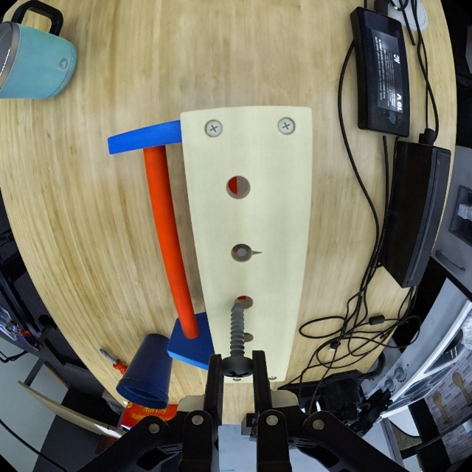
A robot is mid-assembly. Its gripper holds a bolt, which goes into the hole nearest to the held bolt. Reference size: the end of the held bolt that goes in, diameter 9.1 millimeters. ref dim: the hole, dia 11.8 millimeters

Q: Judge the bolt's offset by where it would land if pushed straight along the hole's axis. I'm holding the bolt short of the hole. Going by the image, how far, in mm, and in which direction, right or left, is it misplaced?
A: 4.5 mm, left

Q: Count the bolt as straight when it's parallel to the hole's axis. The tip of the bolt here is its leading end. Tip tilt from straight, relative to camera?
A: 13° toward the camera.
